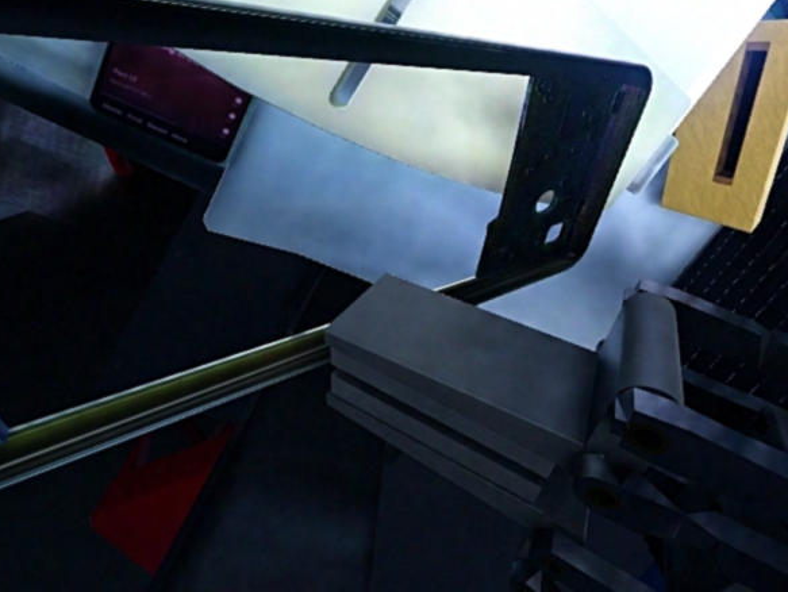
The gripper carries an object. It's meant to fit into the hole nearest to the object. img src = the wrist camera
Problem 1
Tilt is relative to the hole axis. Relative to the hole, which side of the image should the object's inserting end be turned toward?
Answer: Left

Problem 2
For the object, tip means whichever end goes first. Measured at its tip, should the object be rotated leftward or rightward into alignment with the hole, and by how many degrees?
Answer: Leftward, 7.6°

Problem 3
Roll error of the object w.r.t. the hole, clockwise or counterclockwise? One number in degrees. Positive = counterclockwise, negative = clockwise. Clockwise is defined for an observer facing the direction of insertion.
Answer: -13.1

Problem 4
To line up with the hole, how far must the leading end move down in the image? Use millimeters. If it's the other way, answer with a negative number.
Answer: -5

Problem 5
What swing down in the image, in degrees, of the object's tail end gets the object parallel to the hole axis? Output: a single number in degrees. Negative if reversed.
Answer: 4.0
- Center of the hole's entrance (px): (739, 117)
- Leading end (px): (609, 176)
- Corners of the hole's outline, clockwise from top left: (746, 50), (767, 50), (732, 178), (714, 175)
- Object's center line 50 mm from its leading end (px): (501, 195)
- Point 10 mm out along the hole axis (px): (735, 119)
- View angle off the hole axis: 13.4 deg

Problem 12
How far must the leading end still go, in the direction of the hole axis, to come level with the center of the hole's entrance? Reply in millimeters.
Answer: Hard to tell when looking along the axis: about 154 to 185 mm. A side view would settle it.
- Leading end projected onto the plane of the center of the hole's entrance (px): (736, 125)
